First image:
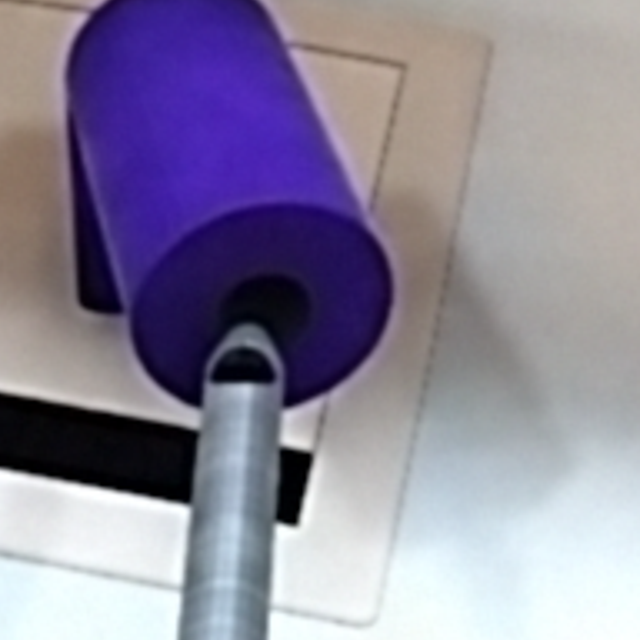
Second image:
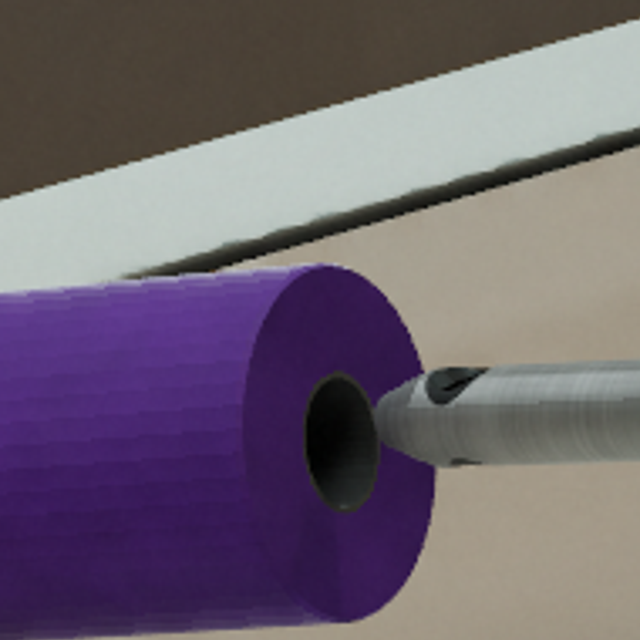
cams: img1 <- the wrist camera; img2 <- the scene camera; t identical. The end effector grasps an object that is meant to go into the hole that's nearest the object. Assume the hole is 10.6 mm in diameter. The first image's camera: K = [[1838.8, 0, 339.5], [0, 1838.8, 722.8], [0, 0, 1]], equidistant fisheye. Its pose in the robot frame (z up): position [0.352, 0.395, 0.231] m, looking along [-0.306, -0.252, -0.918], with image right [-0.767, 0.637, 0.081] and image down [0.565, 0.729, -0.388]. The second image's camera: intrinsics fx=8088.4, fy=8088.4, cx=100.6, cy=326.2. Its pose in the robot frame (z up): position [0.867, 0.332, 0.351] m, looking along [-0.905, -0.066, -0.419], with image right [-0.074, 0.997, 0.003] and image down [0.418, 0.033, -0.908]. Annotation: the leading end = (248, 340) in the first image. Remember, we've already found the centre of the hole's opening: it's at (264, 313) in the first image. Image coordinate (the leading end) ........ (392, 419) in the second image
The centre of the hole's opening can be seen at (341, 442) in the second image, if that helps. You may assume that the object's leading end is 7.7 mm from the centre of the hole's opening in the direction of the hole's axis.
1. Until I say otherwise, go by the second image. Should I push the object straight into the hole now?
Not yet. Tilt the object's rear end 15° to the far side, pivoting on its leading end. Move the object 1.5 mm toward the bottom of the picture and 4.1 mm to the far side. Then guide it straight in.
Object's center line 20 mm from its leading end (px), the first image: (237, 457)
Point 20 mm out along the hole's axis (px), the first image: (307, 429)
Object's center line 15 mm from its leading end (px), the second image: (520, 414)
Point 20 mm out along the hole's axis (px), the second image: (550, 426)
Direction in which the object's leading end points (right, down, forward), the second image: [-0.65, 0.03, 0.76]
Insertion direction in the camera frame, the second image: [-0.82, 0.07, 0.57]
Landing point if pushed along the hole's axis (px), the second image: (312, 425)
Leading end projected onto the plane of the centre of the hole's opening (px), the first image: (233, 297)
